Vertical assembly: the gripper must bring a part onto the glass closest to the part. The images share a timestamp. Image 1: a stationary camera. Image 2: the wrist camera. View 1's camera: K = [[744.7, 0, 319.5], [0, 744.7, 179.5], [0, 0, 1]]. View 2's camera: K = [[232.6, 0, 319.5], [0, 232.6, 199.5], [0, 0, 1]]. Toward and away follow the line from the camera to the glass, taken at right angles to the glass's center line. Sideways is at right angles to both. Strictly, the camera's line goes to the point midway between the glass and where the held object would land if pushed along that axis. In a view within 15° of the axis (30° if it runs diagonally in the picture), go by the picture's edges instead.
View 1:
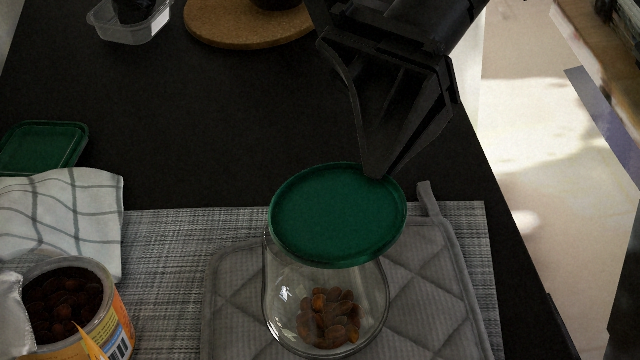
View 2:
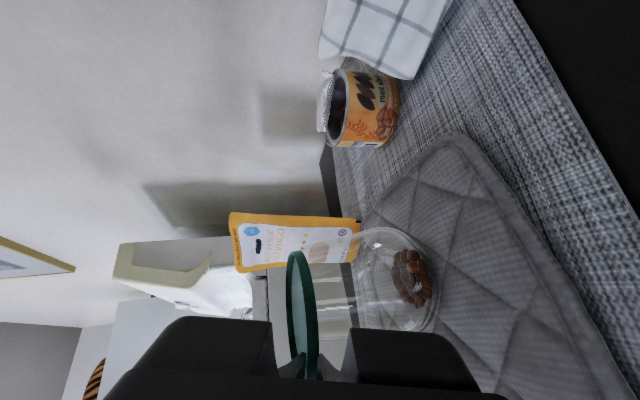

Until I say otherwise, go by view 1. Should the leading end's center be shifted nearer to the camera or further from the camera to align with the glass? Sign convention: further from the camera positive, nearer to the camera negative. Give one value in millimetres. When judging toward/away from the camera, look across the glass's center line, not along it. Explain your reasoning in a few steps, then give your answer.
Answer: View 1: leading end at (336, 215), glass at (314, 228)
View 2: leading end at (302, 312), glass at (304, 290)
Let g be the gap along the axis, d the offset away from view 1's camera, and s the offset to the right in view 1
s ≈ 15.1 mm
In view 1 it looks 6.1 mm out along the axis: 0.68 g + 0.73 d - 0.02 s = 6.1
In view 2 it looks 2.8 mm out along the axis: 0.98 g - 0.17 d - 0.02 s = 2.8
Solving: g = 4.0 mm, d = 5.0 mm
So: -5.0

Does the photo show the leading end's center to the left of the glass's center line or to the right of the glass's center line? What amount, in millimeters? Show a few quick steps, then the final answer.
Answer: Leading end at (336, 215), glass at (314, 228)
Gap along the axis ≈ 4.0 mm
Pushed straight on, it lands at (337, 219)
Its miss has a component of 23.3 px to the right
Scale that way ≈ 1.54 px/mm
Offset = 23.3 / 1.54 = 15.1 mm
So: right, 15.1 mm

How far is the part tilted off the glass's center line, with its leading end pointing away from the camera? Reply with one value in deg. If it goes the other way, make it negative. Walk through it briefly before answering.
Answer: If it were straight, the part would be seen about 44° from end-on
It's seen about 45° from end-on
Its back end leans 45 - 44 = 1° further from the camera, so its leading end points nearer to the camera
So: -1
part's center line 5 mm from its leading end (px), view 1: (336, 209)
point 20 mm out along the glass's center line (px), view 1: (311, 206)
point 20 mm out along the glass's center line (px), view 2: (278, 294)
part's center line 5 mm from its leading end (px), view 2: (295, 313)
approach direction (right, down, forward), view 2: [0.96, -0.03, 0.27]
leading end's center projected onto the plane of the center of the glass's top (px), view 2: (307, 311)
